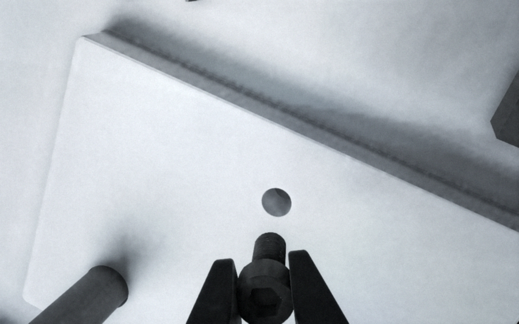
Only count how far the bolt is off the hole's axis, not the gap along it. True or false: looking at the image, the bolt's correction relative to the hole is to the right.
False
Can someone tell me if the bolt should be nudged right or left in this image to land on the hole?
It should be nudged left.
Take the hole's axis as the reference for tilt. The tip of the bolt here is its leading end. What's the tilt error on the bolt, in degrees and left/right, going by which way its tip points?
13° left
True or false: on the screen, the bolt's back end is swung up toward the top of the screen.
True
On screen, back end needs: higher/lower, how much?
Lower, 3°
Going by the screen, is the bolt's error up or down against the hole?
The error is down on the screen.
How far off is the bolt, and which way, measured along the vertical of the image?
2 mm toward the bottom
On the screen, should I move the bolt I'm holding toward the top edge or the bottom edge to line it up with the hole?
top
